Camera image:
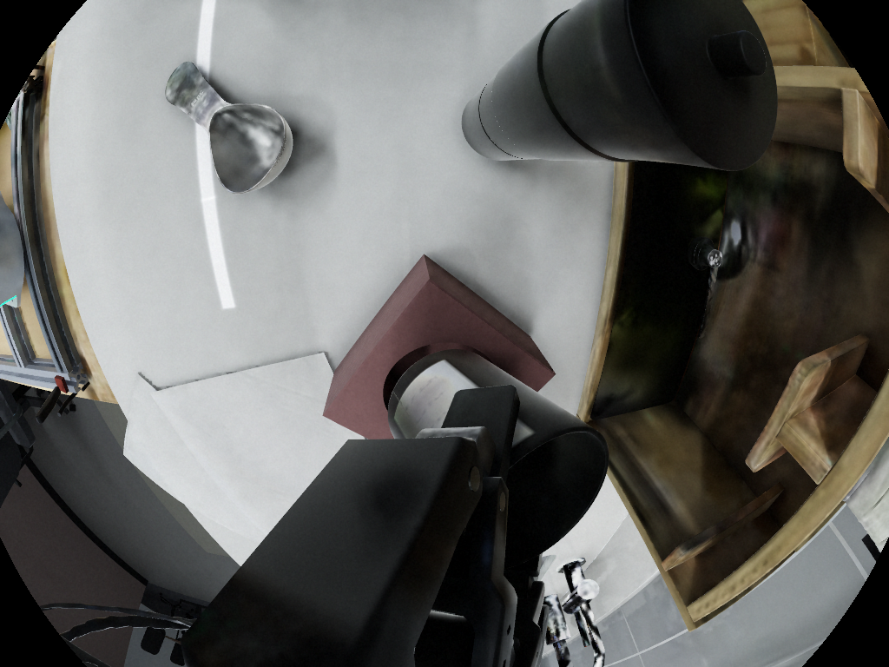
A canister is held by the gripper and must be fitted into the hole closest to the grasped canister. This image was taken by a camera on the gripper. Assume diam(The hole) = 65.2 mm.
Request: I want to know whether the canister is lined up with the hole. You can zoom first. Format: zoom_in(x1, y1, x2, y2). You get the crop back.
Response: zoom_in(270, 210, 610, 550)
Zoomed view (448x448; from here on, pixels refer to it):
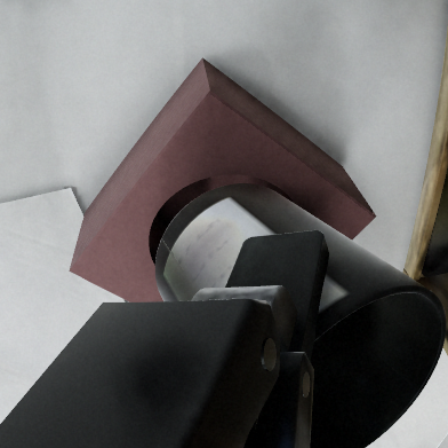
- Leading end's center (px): (229, 256)
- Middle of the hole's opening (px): (227, 243)
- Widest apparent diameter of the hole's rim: 155 px
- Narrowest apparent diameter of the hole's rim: 122 px
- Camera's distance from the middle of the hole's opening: 18.6 cm
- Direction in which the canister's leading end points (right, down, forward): [-0.40, -0.27, 0.88]
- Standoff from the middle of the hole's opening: 10.2 mm
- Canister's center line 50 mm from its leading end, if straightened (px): (248, 356)
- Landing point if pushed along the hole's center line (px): (227, 240)
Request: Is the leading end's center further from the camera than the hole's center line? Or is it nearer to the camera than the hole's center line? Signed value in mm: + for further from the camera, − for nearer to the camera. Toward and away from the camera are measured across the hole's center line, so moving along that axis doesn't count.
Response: -1.2
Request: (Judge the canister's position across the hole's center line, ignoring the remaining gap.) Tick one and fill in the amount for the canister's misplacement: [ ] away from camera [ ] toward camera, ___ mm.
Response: Toward camera, 1.2 mm
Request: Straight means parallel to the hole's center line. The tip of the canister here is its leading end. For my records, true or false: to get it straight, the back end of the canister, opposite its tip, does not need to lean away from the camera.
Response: False
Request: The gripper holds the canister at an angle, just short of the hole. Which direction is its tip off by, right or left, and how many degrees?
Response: Left, 18 degrees
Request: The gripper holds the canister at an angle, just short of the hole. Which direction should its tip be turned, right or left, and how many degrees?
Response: Right, 18 degrees
